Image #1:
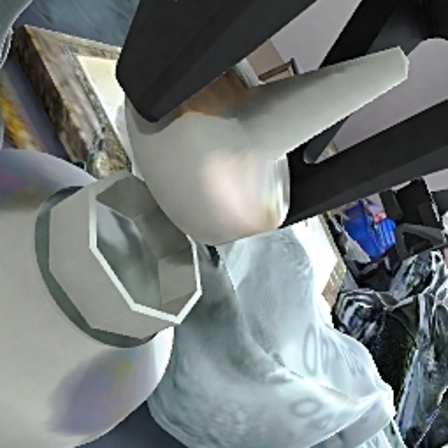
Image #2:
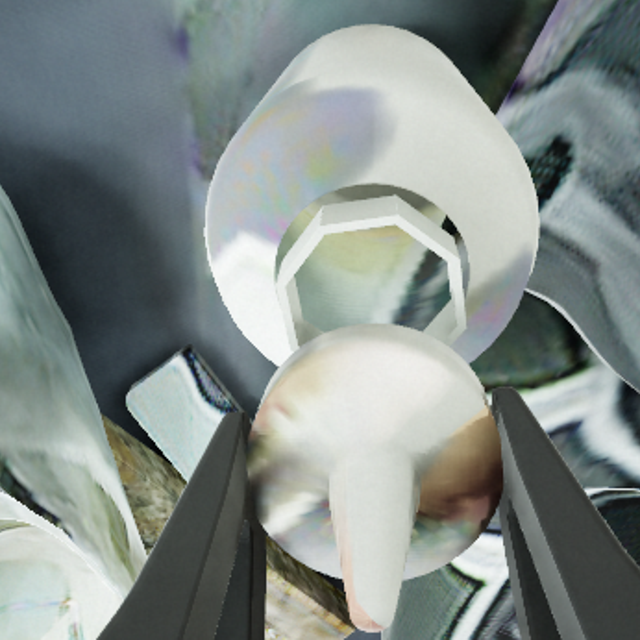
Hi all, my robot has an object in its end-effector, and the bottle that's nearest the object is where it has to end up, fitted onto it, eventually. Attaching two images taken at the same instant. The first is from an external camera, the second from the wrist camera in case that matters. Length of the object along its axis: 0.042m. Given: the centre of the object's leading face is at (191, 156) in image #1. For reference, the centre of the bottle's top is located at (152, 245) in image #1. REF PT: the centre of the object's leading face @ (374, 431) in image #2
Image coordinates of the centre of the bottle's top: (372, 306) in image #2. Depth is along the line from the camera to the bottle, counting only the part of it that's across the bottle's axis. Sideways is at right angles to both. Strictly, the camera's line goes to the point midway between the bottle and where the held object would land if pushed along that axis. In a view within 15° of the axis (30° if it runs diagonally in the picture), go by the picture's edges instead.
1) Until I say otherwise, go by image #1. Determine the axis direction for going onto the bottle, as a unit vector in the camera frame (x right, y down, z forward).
[-0.84, 0.32, 0.45]

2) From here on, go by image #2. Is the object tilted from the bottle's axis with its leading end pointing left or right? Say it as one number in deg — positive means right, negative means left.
1.0

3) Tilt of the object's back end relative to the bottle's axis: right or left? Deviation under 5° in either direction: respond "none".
none

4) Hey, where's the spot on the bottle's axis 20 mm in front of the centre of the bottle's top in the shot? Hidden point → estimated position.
(374, 371)

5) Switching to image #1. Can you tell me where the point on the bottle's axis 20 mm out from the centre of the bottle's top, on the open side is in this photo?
(239, 201)

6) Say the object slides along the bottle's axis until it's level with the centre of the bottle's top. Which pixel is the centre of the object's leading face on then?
(153, 179)

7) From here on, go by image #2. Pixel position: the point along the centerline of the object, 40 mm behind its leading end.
(372, 608)

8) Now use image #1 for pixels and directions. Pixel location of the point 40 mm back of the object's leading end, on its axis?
(397, 65)

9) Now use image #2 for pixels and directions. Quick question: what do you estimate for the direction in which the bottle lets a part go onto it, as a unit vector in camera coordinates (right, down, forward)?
[0.00, -0.44, 0.90]

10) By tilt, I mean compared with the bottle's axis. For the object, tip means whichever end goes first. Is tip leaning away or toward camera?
away

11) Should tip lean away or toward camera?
toward

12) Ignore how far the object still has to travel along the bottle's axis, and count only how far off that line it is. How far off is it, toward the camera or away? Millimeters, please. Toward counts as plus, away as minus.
-17 mm

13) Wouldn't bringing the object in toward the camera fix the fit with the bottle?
Yes

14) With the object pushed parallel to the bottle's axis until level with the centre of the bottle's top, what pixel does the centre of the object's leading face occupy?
(374, 396)
